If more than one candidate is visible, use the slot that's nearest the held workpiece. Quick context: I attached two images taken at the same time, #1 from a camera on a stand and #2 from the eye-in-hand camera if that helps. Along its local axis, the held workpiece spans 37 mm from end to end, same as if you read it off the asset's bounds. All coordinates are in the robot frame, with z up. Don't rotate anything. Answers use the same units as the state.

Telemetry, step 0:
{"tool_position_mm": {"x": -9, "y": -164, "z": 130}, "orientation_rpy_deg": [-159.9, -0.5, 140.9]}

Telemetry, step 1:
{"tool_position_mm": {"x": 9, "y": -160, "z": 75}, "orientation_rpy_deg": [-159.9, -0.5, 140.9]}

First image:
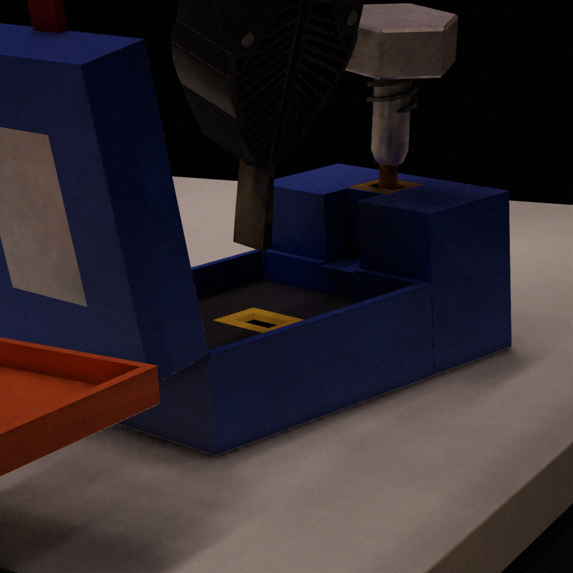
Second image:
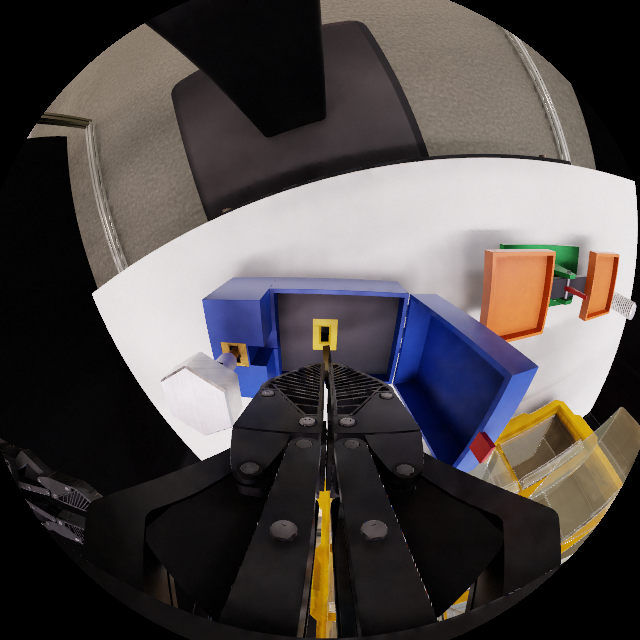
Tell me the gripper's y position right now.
-160
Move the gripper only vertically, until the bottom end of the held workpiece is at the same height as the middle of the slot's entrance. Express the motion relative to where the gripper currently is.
{"x": 0, "y": 0, "z": -25}
